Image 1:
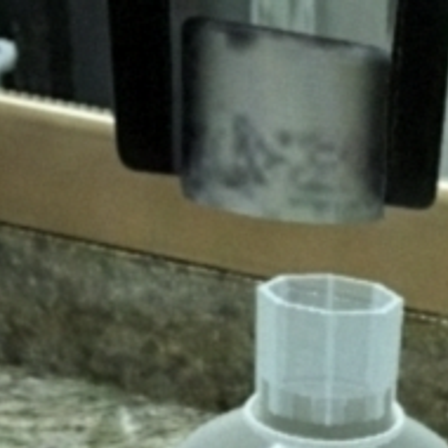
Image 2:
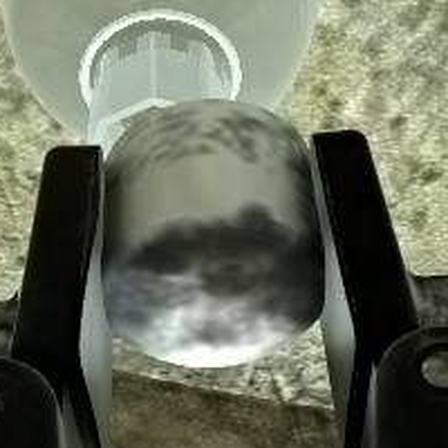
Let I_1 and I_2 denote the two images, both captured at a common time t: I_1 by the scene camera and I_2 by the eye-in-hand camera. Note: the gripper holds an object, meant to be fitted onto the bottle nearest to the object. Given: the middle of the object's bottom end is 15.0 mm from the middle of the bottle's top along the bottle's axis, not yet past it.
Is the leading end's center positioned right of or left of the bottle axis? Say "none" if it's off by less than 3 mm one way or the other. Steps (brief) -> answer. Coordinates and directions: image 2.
Leading end at x=208, y=182, bottle at x=160, y=159
Gap along the axis ≈ 15.0 mm
Pushed straight on, it lands at x=204, y=117
Its miss has a component of 45.4 px right
Scale that way ≈ 6.68 px/mm
Offset = 45.4 / 6.68 = 6.8 mm
Answer: right
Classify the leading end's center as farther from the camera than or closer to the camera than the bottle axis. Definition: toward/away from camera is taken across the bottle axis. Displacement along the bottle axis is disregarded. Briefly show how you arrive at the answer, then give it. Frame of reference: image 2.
Image 2: leading end at x=208, y=182, bottle at x=160, y=159
Image 1: leading end at x=286, y=201, bottle at x=332, y=292
Let g be the gap along the axis, d the offset away from image 2's camera, and s the offset to the right in image 2
s ≈ 6.8 mm
In image 2 it looks 3.2 mm out along the axis: 0.63 g + 0.78 d - 0.03 s = 3.2
In image 1 it looks 12.3 mm out along the axis: 0.96 g + 0.28 d + 0.01 s = 12.3
Solving: g = 15.0 mm, d = -7.8 mm
Answer: closer
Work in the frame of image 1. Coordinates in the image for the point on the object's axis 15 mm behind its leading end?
x=290, y=90
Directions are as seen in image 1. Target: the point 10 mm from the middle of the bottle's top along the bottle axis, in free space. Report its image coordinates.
x=335, y=230
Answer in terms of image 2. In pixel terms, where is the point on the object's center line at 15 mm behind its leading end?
x=212, y=261
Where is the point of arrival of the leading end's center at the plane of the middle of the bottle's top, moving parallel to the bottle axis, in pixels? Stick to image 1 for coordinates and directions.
x=284, y=301
